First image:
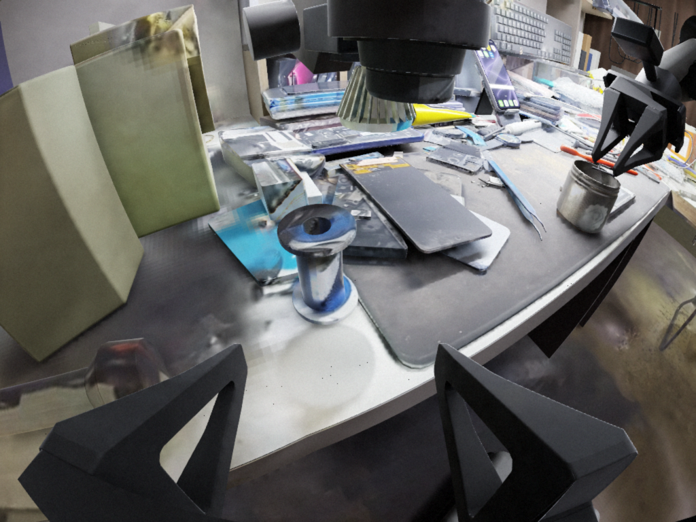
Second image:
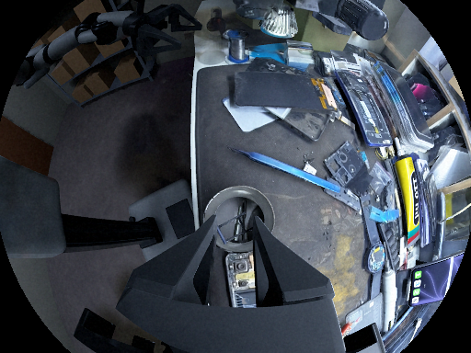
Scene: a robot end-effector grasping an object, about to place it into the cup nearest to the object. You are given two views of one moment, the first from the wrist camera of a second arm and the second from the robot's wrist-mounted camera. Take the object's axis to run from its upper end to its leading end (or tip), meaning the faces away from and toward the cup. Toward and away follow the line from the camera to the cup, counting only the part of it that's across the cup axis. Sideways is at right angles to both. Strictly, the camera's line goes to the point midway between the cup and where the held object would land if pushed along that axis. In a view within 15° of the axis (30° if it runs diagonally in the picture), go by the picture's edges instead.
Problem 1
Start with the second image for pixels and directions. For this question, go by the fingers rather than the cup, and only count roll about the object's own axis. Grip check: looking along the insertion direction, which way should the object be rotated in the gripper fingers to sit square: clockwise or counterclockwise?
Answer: Clockwise

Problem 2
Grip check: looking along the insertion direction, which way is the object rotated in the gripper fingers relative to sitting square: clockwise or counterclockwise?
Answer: Counterclockwise

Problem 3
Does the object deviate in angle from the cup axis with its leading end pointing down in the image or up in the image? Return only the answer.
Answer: down

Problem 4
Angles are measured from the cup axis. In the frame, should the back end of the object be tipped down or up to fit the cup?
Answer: down

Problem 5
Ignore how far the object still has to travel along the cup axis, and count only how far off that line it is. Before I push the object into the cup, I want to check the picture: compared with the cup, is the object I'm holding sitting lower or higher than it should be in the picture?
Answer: lower

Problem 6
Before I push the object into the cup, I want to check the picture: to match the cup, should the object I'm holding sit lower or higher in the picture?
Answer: higher

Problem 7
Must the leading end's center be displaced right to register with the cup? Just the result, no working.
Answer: yes

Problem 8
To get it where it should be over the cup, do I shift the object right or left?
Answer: right

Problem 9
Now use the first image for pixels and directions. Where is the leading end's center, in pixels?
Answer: (603, 169)

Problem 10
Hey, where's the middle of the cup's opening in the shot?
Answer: (597, 172)

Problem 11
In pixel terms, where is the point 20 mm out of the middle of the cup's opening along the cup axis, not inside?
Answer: (603, 155)

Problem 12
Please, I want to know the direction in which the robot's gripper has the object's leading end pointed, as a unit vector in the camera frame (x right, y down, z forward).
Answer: [0.23, 0.67, 0.71]

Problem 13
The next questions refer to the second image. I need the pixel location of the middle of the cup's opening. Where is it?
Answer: (238, 219)

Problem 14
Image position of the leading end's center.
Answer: (235, 227)

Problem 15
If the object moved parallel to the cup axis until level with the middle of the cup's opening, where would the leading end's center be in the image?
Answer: (235, 227)

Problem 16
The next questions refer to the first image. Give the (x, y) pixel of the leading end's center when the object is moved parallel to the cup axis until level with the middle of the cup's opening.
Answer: (602, 174)
